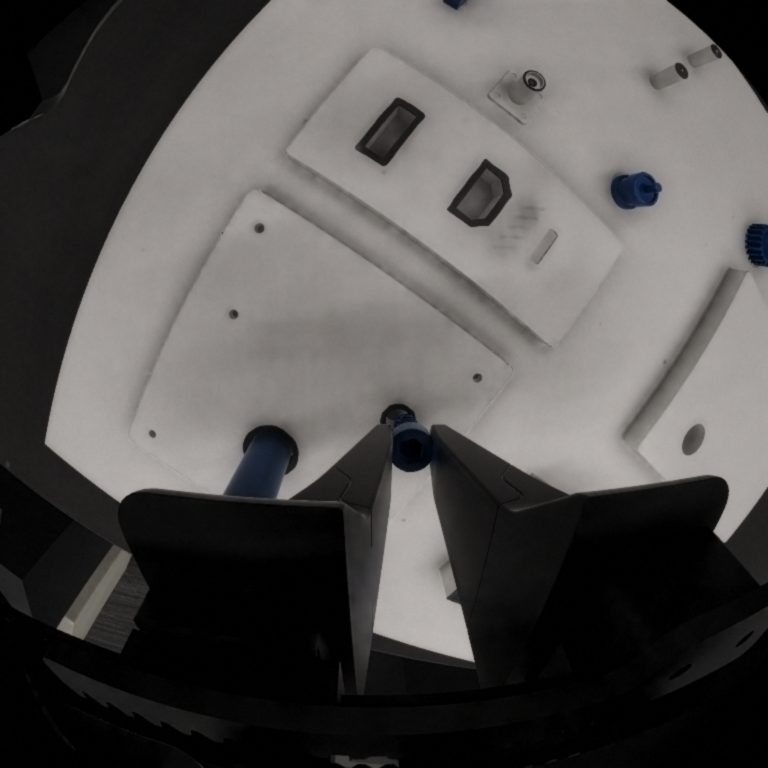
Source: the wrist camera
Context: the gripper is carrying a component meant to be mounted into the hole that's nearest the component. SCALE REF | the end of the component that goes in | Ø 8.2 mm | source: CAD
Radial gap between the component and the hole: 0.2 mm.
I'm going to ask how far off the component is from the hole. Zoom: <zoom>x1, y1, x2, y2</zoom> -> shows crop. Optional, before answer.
<zoom>350, 390, 450, 490</zoom>
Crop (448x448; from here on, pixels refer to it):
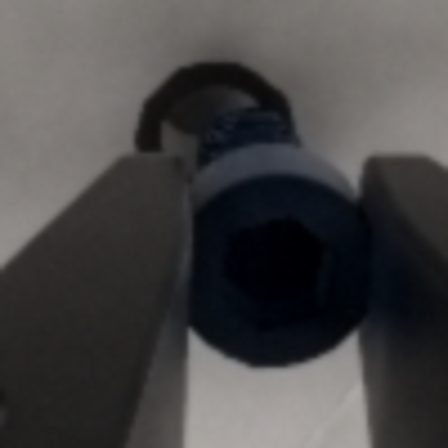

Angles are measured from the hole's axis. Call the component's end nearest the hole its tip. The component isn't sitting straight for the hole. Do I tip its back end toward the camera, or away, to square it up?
Away

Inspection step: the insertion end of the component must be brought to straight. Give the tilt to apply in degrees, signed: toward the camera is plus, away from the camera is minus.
10°

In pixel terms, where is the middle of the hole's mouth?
(215, 137)

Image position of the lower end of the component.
(249, 157)

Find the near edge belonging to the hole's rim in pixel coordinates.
(204, 87)

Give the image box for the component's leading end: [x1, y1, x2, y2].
[196, 106, 301, 208]

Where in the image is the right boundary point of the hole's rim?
(270, 125)

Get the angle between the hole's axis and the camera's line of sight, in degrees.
24

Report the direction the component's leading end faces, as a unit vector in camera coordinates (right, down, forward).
[0.00, -0.15, 0.99]

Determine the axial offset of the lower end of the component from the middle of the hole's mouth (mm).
4.9

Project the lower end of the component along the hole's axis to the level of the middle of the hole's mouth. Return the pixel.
(243, 132)

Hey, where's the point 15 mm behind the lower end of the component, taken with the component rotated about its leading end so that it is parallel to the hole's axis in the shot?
(270, 246)
